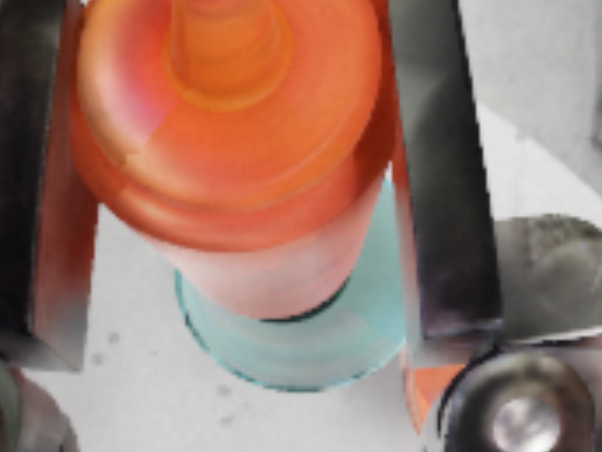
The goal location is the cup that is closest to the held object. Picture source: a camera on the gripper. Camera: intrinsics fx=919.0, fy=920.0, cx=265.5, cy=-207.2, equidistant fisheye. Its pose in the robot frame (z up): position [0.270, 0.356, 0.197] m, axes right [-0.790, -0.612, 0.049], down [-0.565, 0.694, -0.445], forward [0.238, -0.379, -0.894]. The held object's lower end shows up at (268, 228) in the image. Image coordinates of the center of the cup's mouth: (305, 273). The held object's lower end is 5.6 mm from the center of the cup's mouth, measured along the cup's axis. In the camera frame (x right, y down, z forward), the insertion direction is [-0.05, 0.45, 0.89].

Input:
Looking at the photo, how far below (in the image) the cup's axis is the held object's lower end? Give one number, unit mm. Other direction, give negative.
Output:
-9
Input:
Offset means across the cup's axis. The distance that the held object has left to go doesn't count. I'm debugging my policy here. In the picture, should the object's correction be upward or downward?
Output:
Downward
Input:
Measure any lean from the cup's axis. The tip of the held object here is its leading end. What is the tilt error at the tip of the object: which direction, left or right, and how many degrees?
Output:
Right, 4°
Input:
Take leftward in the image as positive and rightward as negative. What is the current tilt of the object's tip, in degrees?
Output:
-4°
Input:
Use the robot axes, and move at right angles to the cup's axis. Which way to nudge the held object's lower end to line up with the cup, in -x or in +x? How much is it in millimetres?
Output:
-x, 11 mm
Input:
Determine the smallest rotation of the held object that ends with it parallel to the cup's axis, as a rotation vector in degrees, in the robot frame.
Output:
[-3, -7, 0]
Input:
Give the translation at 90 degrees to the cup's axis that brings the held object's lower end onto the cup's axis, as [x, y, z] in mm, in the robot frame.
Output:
[-11.1, 2.6, 0.0]
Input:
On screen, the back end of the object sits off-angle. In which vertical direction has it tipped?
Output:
Up
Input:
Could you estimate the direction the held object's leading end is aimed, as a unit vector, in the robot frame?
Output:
[-0.13, 0.05, -0.99]
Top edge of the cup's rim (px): (304, 154)
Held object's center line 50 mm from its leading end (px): (261, 189)
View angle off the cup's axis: 6 deg
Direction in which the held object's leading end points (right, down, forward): [0.02, 0.55, 0.84]
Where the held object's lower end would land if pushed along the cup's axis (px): (266, 228)
